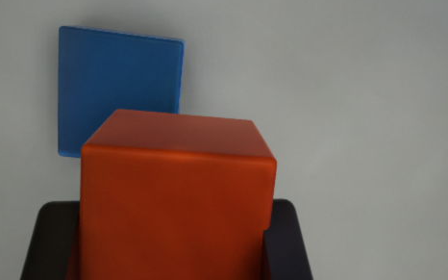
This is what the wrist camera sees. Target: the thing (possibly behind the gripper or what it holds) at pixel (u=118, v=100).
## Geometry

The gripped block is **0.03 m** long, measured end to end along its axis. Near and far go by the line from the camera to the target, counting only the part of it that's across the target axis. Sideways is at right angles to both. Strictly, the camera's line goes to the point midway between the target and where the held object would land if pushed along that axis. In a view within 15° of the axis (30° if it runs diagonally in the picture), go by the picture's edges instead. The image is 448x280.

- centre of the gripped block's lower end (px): [180, 180]
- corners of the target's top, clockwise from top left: [56, 25], [184, 40], [173, 168], [55, 158]
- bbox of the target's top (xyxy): [55, 25, 184, 168]
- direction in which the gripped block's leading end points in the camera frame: [-0.10, -0.25, 0.96]
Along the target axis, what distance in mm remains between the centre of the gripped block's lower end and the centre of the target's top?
Unclear from nearly end-on: probably 12 to 25 mm. A look from the side would help.
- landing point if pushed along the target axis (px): [183, 152]
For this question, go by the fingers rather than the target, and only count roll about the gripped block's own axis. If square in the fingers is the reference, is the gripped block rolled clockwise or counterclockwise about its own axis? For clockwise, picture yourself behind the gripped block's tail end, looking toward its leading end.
clockwise
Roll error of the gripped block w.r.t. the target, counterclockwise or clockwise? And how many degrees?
counterclockwise, 1°
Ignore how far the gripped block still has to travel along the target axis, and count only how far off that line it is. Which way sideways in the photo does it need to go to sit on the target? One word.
left
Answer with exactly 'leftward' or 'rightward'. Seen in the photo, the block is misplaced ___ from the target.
rightward
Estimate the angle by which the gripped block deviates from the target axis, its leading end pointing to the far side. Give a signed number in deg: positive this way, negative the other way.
+1
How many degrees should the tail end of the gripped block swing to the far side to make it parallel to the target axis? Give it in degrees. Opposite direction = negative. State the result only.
+1
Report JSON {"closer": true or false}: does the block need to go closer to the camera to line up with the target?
{"closer": true}
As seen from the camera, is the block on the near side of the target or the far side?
far
